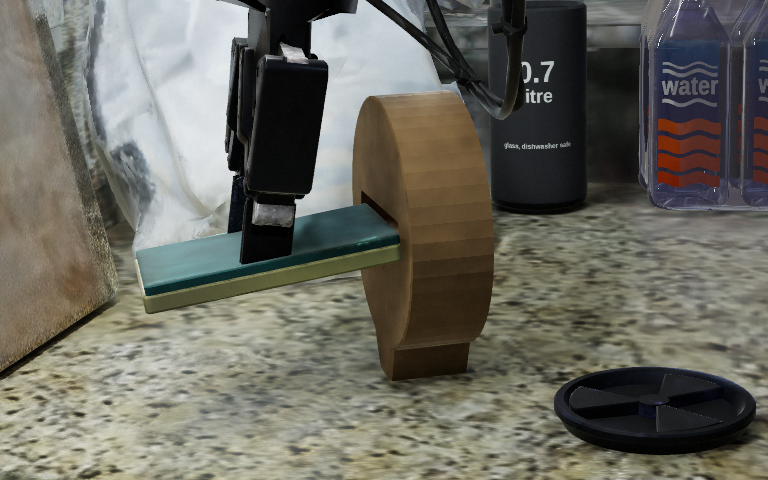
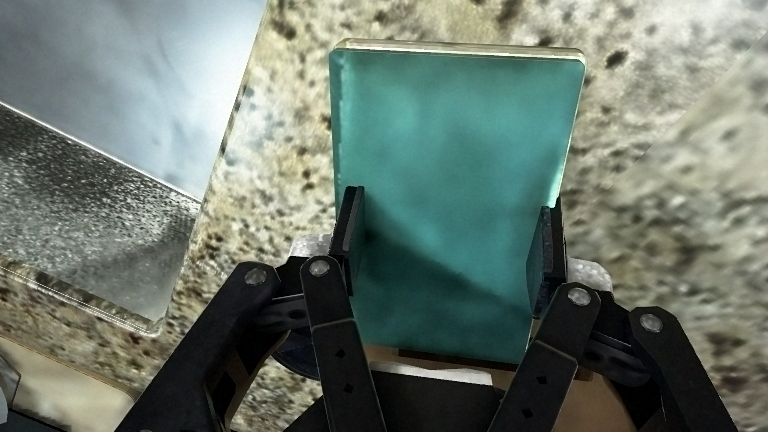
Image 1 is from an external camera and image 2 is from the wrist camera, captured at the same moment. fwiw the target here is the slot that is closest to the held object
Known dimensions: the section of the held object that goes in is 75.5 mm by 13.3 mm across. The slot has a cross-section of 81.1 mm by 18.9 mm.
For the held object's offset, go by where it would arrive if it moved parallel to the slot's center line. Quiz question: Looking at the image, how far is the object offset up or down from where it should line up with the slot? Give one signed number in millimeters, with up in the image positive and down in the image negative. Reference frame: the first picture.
-3 mm

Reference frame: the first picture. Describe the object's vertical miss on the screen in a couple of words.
Too far down

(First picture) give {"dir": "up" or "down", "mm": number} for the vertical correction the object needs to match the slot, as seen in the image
{"dir": "up", "mm": 3}

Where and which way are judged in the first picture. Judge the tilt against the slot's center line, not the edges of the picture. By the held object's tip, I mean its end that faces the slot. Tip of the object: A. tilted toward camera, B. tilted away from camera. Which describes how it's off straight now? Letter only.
A

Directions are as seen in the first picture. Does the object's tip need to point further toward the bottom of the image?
Yes

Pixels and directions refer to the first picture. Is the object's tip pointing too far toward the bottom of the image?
No

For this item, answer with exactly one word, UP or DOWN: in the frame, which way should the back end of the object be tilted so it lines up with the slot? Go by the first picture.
UP

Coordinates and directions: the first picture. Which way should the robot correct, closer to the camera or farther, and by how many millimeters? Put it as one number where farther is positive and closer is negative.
+24 mm

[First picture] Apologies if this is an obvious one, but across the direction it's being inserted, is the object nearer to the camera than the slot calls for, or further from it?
nearer

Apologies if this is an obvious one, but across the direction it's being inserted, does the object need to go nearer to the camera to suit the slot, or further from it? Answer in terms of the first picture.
further
